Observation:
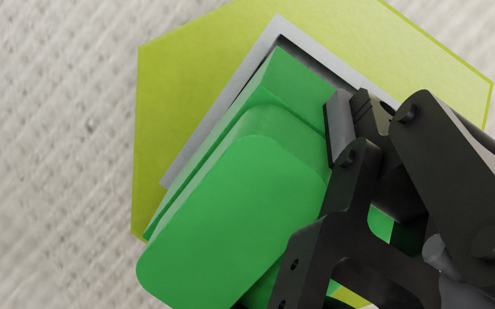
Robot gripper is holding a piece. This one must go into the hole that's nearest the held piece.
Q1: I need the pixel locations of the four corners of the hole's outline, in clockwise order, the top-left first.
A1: (279, 32), (432, 144), (318, 280), (175, 180)

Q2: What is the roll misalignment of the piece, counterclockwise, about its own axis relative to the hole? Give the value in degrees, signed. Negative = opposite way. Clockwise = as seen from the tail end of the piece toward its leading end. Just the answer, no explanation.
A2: -2

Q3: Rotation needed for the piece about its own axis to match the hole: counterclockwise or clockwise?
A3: counterclockwise

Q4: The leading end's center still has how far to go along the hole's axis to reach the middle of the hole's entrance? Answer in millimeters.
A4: Unclear from nearly end-on: probably 0 to 23 mm. A look from the side would help.

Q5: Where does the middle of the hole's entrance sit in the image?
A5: (300, 163)

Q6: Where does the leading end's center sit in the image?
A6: (296, 171)

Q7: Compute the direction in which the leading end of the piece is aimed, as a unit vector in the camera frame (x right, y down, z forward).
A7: [0.17, -0.45, 0.88]

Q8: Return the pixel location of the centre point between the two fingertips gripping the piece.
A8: (286, 193)

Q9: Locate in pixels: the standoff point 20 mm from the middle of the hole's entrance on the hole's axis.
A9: (298, 178)

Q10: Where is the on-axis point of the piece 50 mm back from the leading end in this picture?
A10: (278, 255)

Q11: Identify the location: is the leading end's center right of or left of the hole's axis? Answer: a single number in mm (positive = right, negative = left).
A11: -1.1

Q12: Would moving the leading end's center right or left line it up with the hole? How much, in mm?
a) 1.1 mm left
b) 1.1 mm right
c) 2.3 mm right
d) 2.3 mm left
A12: b

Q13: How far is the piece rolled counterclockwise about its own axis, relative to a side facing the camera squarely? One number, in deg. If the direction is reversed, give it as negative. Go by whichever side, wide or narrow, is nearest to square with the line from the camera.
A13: -27

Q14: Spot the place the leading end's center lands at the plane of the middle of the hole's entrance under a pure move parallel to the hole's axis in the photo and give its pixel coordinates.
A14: (297, 163)

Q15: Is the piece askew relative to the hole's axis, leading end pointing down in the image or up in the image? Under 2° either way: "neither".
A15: up

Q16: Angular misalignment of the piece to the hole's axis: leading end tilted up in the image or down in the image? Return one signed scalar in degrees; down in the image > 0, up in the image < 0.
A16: -12

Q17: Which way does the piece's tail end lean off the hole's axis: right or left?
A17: left

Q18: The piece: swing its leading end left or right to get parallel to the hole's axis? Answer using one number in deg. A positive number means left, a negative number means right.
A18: 3
